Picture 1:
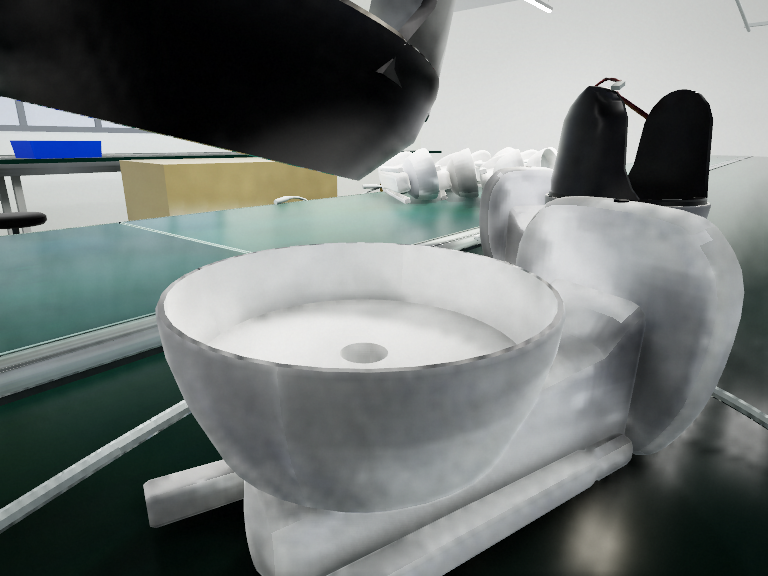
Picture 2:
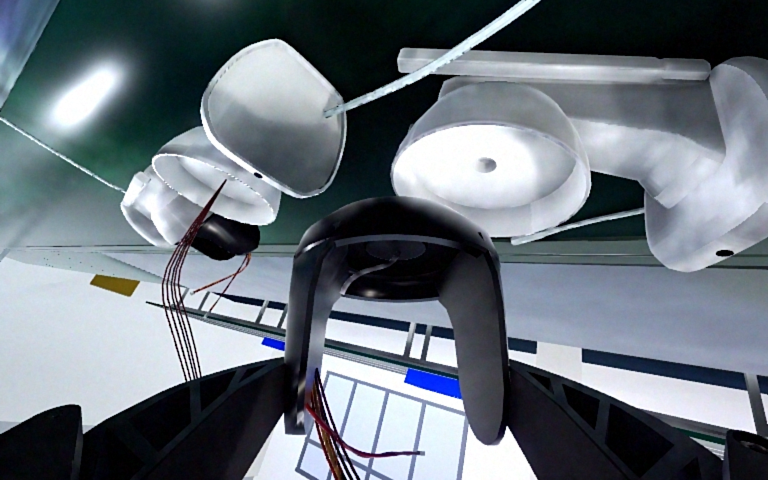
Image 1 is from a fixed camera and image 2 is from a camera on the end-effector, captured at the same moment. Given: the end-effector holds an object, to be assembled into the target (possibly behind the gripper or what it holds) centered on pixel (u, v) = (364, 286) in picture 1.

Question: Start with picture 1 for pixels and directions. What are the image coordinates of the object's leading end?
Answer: (195, 142)
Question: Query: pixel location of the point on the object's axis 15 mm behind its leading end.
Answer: (207, 60)
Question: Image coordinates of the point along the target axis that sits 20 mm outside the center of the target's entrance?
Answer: (363, 201)
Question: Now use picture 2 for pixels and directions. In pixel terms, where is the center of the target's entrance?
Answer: (479, 192)
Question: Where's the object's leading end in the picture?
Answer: (395, 235)
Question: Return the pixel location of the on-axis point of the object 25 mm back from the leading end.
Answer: (395, 287)
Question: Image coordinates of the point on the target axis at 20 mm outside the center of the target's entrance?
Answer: (474, 227)
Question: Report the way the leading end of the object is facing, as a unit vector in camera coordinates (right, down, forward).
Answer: [0.02, -0.90, 0.43]
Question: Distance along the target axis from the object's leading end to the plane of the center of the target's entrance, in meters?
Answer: 0.0326 m
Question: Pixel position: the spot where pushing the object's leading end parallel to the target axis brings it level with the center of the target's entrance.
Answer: (411, 179)
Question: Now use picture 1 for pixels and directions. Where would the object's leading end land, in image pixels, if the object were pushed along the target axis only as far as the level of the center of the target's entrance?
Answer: (212, 303)
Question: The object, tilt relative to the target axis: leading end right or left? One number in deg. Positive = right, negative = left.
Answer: -13.5
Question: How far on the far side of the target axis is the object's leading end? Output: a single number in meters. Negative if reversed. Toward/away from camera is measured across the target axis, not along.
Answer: -0.0066
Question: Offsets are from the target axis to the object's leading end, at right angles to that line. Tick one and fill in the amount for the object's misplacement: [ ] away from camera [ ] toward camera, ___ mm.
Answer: Toward camera, 6.6 mm
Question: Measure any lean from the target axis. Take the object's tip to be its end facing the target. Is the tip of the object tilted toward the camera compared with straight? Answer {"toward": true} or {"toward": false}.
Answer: {"toward": true}
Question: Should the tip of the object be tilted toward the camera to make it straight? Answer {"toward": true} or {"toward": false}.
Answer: {"toward": false}
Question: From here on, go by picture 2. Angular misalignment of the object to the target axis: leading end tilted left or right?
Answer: Left
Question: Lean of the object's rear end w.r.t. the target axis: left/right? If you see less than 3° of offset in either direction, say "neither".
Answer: Right
